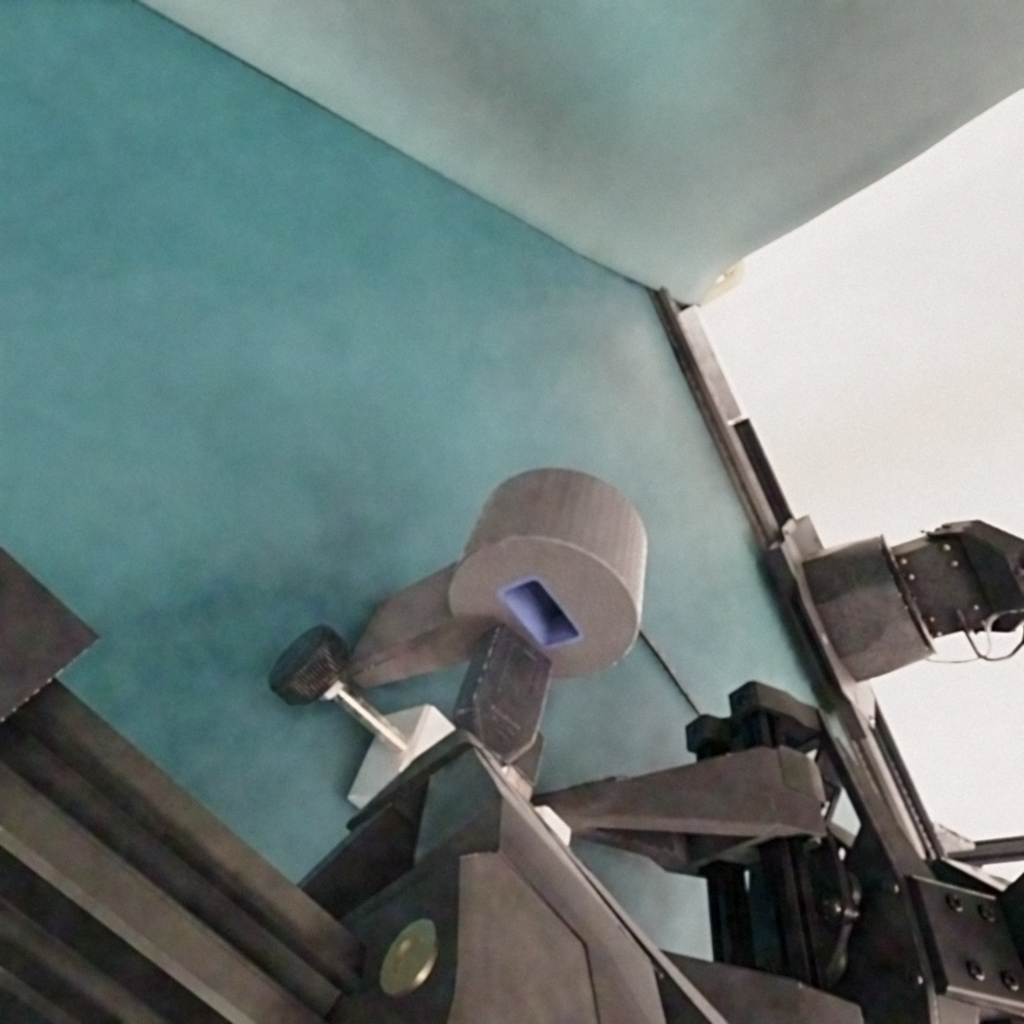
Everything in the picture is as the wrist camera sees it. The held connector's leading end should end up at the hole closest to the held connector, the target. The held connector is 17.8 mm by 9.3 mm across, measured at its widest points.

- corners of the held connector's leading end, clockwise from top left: [477, 634], [502, 618], [556, 662], [530, 676]
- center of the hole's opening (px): [540, 614]
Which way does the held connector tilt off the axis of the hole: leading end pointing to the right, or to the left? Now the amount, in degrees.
right, 1.0°
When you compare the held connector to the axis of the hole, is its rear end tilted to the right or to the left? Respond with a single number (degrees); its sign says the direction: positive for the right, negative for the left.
-1.0
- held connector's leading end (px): [516, 648]
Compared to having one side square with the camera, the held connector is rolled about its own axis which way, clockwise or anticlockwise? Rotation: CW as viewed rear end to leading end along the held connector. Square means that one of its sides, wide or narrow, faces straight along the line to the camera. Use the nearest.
clockwise
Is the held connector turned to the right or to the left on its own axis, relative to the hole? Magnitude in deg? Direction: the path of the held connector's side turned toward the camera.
left, 13.0°
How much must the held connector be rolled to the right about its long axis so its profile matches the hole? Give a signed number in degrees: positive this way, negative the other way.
13.0
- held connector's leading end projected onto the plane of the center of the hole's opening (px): [518, 641]
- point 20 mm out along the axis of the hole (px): [523, 682]
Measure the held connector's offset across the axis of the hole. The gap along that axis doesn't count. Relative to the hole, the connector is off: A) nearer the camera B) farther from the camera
B
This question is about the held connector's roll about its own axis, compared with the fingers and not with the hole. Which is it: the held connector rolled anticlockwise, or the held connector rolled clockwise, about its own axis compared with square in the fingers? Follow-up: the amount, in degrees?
anticlockwise, 6.9°
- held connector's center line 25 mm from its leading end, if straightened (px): [491, 737]
